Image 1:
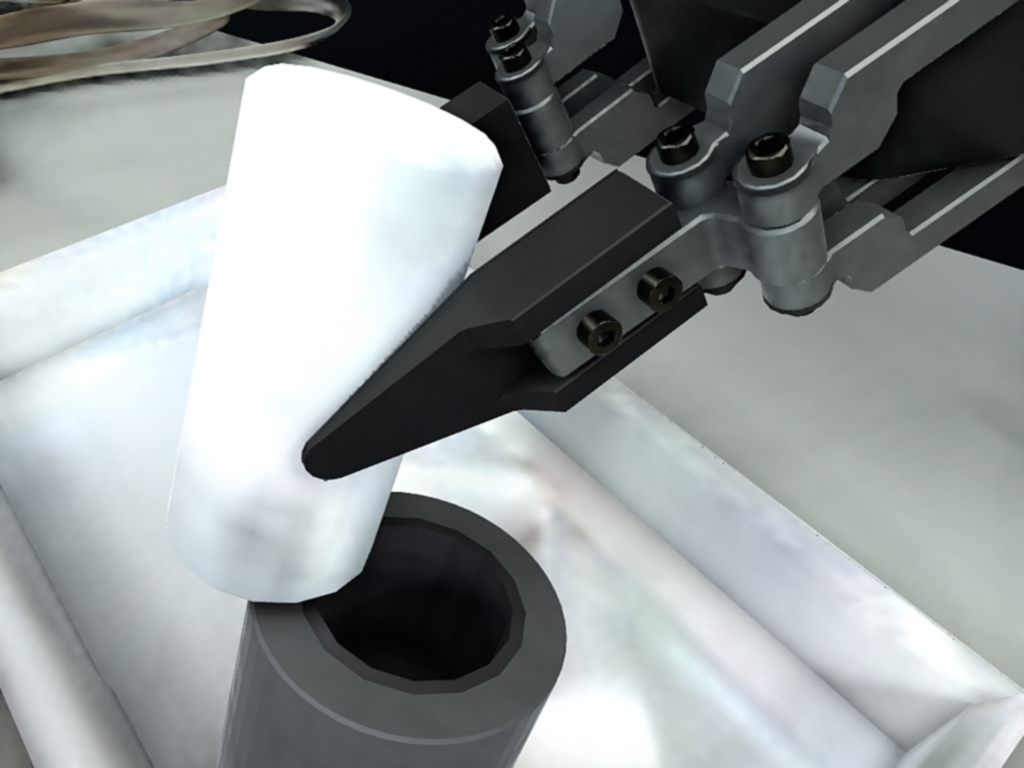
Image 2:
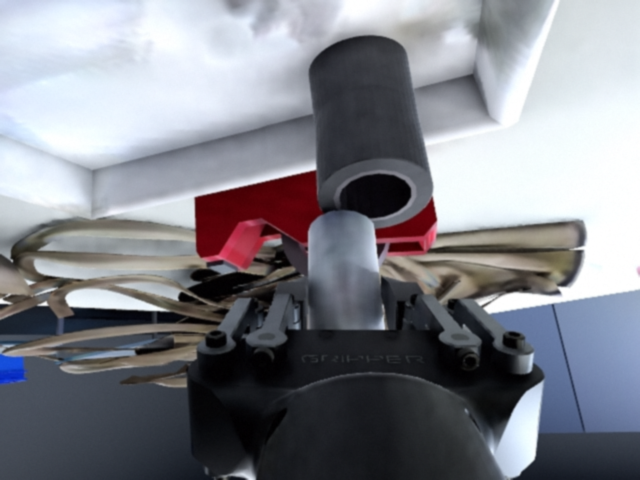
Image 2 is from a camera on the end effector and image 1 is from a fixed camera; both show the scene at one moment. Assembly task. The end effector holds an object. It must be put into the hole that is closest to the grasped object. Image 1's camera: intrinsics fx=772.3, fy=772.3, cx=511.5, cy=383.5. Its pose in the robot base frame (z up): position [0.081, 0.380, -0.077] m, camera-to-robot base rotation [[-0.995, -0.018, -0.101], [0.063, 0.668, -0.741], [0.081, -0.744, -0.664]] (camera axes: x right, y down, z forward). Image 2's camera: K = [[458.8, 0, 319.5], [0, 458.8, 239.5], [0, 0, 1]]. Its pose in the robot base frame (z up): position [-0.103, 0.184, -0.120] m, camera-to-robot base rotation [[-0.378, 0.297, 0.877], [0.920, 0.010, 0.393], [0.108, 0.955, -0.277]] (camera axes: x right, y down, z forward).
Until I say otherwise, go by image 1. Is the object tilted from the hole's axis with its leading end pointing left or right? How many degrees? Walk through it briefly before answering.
Leading end at x=270, y=536
50 mm back along its center line: x=335, y=290
If it were straight, that would be at x=320, y=291
The difference has a component of 13.4 px right
At about 6.83 px/mm, that's 13.4 / 6.83 = 2.0 mm
Its back end leans asin(2.0 / 50) = 2° that way, so its leading end points left
Answer: left, 2 deg
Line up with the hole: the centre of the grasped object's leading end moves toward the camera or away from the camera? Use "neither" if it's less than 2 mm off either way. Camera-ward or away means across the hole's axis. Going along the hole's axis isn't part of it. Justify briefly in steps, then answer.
Image 1: leading end at x=270, y=536, hole at x=417, y=595
Image 2: leading end at x=341, y=228, hole at x=375, y=197
Let g be the gap along the axis, d the offset away from image 1's camera, and s the offset to the right in image 1
s ≈ -28.2 mm
In image 1 it looks 1.6 mm out along the axis: 0.7 g + 0.71 d + 0.1 s = 1.6
In image 2 it looks 14.1 mm out along the axis: 0.8 g - 0.37 d - 0.48 s = 14.1
Solving: g = 2.5 mm, d = 3.8 mm
Answer: toward
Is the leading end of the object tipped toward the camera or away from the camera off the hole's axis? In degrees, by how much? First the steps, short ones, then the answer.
If it were straight, the object would be seen about 46° from end-on
It's seen about 48° from end-on
Its back end leans 48 - 46 = 2° away from the camera, so its leading end points toward the camera
Answer: toward, 2 deg
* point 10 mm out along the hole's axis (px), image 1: x=430, y=556
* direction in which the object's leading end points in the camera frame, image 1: [-0.33, 0.83, 0.44]
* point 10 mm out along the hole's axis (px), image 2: x=376, y=213
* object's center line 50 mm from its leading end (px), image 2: x=345, y=311
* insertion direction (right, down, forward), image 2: [-0.03, -0.84, 0.54]
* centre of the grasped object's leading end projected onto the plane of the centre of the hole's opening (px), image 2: x=341, y=224
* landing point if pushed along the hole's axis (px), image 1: x=268, y=546
